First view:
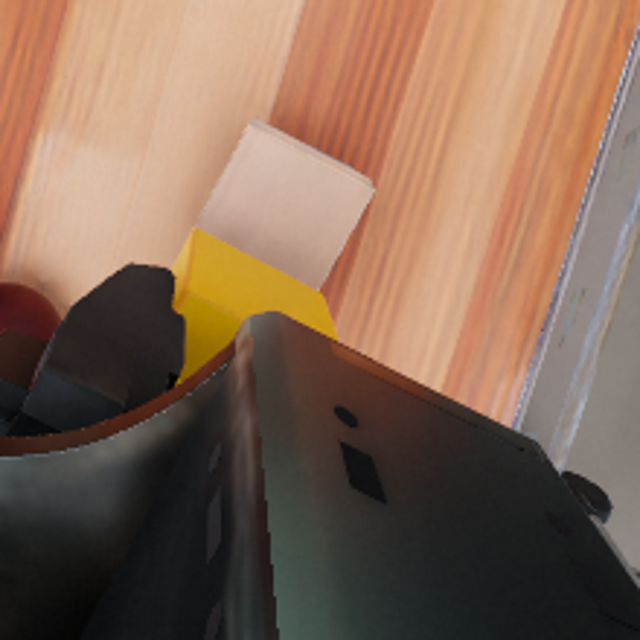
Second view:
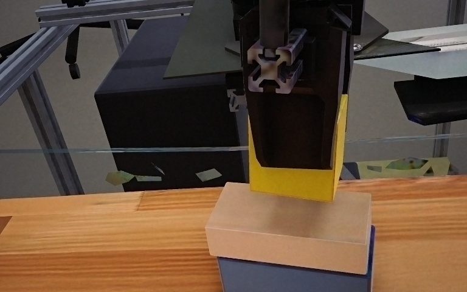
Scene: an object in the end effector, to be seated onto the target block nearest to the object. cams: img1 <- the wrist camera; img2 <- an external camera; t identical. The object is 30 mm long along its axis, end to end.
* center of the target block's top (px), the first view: (242, 283)
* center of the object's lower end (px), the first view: (222, 324)
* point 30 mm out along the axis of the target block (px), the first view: (227, 329)
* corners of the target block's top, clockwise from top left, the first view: (248, 121), (376, 189), (236, 443), (116, 371)
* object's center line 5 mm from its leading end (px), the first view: (223, 336)
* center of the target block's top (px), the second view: (288, 209)
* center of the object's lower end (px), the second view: (297, 179)
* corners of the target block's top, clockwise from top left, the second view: (225, 181), (372, 192), (366, 244), (203, 227)
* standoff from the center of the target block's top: 15.4 mm
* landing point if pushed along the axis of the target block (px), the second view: (300, 210)
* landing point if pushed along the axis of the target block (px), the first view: (231, 301)
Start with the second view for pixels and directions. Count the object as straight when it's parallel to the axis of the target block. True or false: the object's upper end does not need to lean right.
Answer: true
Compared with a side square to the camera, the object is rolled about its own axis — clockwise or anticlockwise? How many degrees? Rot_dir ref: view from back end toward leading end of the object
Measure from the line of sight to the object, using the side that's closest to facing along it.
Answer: 10.2 degrees clockwise
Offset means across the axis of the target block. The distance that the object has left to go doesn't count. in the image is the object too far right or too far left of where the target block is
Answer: too far right
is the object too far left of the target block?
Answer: no
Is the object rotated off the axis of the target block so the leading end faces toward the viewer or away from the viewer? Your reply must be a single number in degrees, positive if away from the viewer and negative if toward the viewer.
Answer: -8.1
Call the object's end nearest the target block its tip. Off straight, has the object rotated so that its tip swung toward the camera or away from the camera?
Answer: Toward the camera
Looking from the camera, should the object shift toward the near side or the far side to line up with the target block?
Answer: Far side
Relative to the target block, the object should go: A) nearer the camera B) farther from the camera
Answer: B
